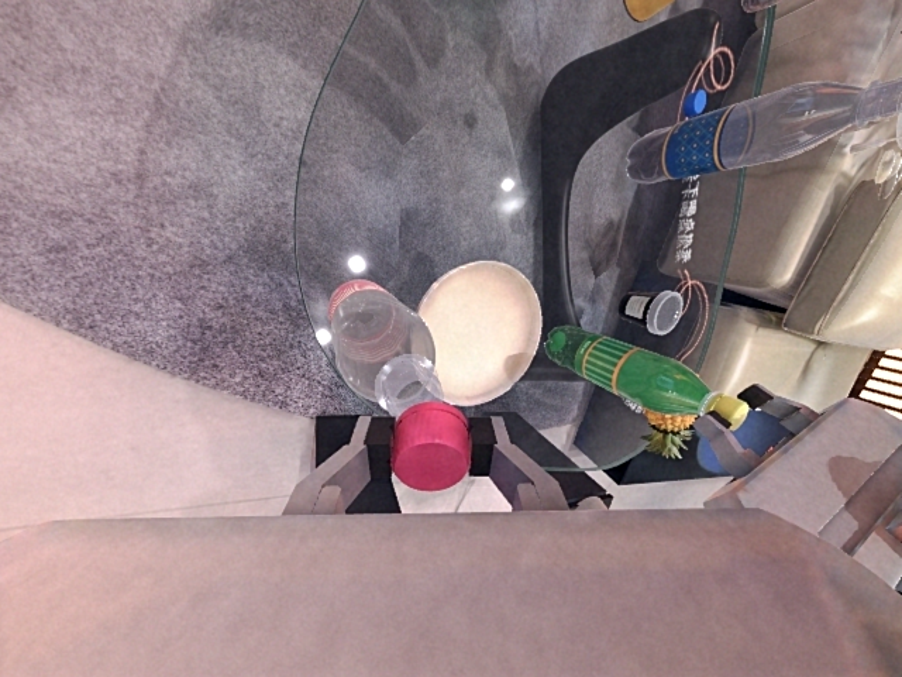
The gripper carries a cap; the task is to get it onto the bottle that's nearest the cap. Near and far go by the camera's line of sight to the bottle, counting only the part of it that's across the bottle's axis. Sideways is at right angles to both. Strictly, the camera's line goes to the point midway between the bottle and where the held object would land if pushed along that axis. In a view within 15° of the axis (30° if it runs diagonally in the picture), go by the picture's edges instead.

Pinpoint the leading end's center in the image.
(431, 429)
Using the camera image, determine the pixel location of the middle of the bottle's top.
(418, 401)
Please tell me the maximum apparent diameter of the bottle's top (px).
57
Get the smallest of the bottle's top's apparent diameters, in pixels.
46
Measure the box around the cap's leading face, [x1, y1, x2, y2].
[395, 401, 467, 454]
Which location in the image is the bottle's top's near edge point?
(405, 381)
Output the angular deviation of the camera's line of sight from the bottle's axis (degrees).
35
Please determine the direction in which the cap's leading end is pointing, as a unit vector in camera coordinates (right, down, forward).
[-0.05, -0.47, 0.88]
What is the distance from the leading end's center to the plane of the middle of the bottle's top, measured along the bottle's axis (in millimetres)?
11.3
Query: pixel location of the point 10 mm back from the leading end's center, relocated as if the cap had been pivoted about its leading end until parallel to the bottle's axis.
(440, 443)
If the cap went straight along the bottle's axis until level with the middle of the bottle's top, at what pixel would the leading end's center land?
(423, 415)
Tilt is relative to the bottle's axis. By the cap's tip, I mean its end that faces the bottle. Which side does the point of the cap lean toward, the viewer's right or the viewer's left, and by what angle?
The viewer's right, 23°
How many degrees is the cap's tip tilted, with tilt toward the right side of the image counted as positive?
23°
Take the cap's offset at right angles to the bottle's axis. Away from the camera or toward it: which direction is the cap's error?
Away from the camera.
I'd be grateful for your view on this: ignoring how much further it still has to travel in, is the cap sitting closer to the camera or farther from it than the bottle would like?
farther
